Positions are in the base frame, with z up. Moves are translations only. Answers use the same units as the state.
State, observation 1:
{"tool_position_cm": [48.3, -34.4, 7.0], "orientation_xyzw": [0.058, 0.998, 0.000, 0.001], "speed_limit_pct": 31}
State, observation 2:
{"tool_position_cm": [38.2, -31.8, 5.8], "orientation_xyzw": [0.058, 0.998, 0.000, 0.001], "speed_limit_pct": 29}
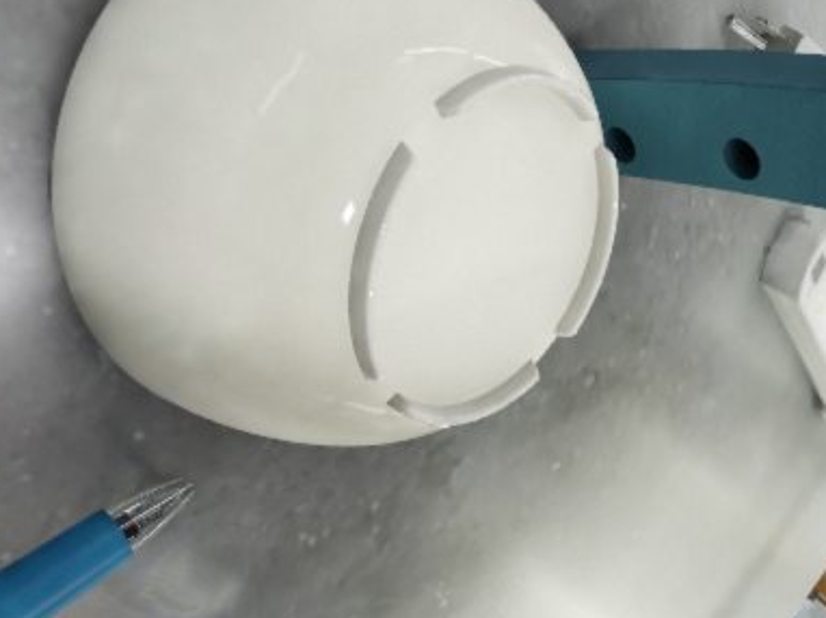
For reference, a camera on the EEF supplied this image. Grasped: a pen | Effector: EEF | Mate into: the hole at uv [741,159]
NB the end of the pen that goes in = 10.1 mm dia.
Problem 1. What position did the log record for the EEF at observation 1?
[48.3, -34.4, 7.0]
